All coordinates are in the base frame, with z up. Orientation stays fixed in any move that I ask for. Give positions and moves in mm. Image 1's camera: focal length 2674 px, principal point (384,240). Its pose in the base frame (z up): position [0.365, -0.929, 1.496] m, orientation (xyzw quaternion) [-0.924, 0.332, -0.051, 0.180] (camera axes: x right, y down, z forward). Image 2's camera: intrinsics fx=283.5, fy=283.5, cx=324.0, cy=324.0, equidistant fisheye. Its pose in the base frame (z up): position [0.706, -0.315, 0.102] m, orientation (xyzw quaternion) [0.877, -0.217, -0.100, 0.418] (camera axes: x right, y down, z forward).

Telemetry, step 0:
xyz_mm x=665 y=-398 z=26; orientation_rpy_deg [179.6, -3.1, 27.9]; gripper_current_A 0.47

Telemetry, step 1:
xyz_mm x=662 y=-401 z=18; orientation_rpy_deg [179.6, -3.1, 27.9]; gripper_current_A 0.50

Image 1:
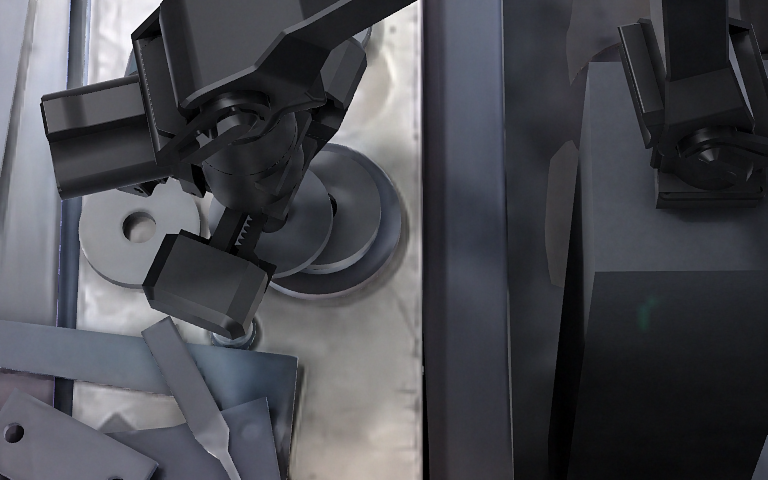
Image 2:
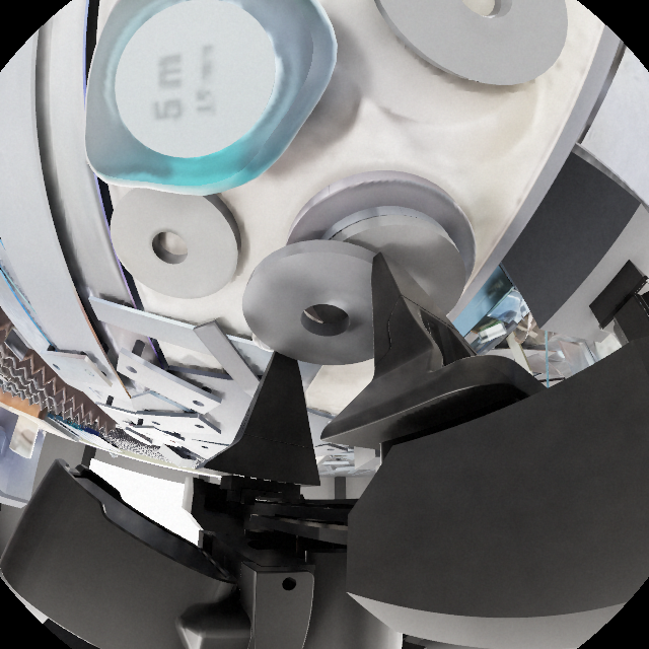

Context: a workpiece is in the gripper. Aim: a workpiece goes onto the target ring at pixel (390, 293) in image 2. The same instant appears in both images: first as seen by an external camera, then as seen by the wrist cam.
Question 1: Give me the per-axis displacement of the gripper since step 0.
x=-3 y=-3 z=-8

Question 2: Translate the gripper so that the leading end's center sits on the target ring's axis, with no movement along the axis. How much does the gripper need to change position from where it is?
x=28 y=-10 z=0
